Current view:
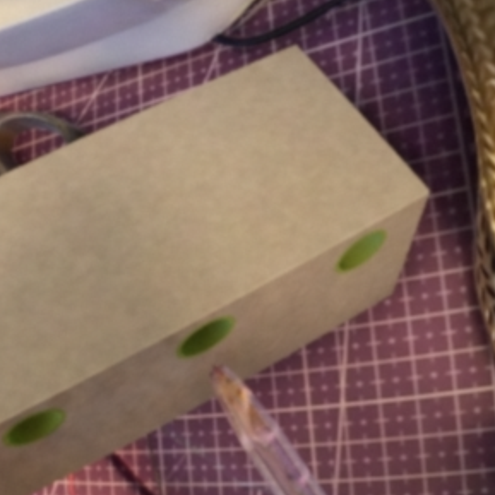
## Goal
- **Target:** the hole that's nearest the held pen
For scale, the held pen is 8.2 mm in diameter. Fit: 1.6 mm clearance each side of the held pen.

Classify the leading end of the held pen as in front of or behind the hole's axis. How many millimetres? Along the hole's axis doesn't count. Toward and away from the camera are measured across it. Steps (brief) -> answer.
Leading end at [214, 365], hole at [206, 337]
Gap along the axis ≈ 2.3 mm
Pushed straight in, it lands at [208, 357]
Its miss has a component of 17.6 px away from the viewer
Scale that way ≈ 1.78 px/mm
Offset = 17.6 / 1.78 = 9.9 mm
So: 9.9 mm behind

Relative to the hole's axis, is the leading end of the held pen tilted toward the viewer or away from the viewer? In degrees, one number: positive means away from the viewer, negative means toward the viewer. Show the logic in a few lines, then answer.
Leading end at [214, 365]
20 mm back along its center line: [266, 444]
If it were straight, that would be at [266, 444]
The difference has a component of 0.2 px away from the viewer
At about 1.12 px/mm, that's 0.2 / 1.12 = 0.2 mm
Its back end leans asin(0.2 / 20) = 1° that way, so its leading end points toward the viewer
So: -1

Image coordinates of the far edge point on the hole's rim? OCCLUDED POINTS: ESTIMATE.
[211, 346]

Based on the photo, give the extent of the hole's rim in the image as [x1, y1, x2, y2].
[180, 319, 231, 355]

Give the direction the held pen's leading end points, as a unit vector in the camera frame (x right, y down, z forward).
[-0.53, -0.70, 0.47]
